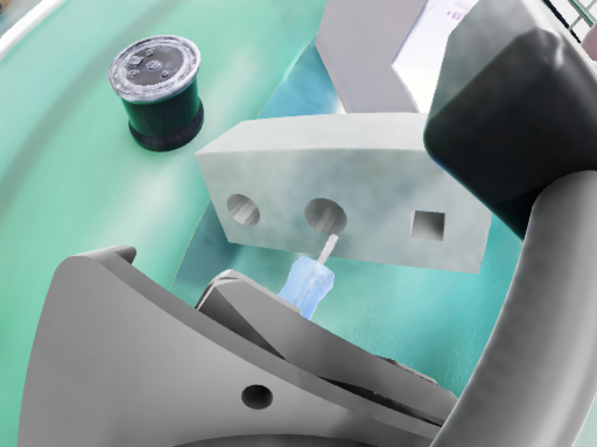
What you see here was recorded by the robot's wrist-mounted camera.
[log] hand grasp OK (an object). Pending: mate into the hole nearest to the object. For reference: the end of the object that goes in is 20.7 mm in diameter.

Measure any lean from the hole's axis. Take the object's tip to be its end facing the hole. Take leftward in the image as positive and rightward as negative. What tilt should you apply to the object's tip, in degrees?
2.0°

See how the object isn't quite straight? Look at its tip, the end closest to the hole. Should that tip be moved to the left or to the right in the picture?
Left

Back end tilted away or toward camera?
away

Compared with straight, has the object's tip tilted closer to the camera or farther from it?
Closer to the camera.

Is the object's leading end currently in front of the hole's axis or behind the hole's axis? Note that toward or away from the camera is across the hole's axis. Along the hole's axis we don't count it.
behind

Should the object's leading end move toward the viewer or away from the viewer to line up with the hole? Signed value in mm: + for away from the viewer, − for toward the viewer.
-2.1

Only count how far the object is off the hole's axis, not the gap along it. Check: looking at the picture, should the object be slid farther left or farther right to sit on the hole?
Farther left

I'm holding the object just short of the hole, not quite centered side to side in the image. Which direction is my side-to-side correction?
Leftward.
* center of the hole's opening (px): (325, 217)
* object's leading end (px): (335, 236)
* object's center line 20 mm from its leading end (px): (313, 273)
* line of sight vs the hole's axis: 41.6 degrees
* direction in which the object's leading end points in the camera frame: [0.50, -0.83, 0.25]
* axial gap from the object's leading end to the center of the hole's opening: 6.4 mm
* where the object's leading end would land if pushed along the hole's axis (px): (339, 227)
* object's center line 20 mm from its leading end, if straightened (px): (320, 265)
